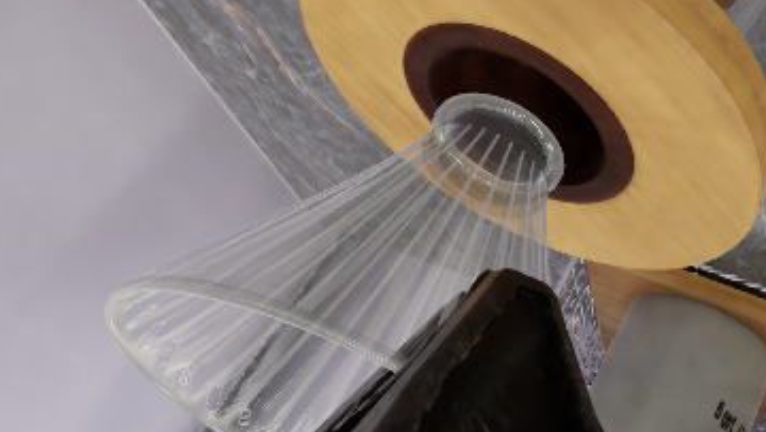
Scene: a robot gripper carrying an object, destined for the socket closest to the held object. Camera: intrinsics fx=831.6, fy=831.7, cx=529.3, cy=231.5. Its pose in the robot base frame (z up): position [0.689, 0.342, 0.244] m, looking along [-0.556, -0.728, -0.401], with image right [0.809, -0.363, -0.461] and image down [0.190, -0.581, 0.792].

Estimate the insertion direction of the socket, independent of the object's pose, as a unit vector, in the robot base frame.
[0.00, 0.00, -1.00]
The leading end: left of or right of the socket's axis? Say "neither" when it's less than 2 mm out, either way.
neither
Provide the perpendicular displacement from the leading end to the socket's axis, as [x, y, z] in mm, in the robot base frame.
[2.7, 2.5, 0.0]
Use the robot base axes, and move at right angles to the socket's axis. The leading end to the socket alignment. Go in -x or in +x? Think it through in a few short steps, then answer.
Move right ≈ 0.2 mm, along [0.73, -0.68, 0.00]
Move away from the camera ≈ -3.7 mm, along [-0.68, -0.73, 0.00]
x: 0.2 × 0.73 + -3.7 × -0.68 = 2.7 mm
Answer: +x
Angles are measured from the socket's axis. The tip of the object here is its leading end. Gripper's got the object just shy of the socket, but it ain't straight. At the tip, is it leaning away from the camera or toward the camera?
Away
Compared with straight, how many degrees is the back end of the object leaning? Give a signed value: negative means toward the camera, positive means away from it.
-9°
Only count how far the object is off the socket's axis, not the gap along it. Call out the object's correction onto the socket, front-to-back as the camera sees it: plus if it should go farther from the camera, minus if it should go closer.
-3.7 mm
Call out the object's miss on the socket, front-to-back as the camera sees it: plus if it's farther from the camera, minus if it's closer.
+3.7 mm
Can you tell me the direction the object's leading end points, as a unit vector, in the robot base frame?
[-0.15, -0.08, -0.98]
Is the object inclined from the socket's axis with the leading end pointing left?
yes
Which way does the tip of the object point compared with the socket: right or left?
Left
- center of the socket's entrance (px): [514, 122]
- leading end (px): [499, 143]
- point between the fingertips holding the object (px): [459, 285]
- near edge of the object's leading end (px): [523, 105]
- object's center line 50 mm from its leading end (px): [408, 313]
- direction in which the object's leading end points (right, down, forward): [0.36, -0.76, 0.54]
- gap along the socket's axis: 5.1 mm
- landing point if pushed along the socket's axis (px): [509, 128]
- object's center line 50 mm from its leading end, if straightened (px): [389, 317]
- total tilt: 10°
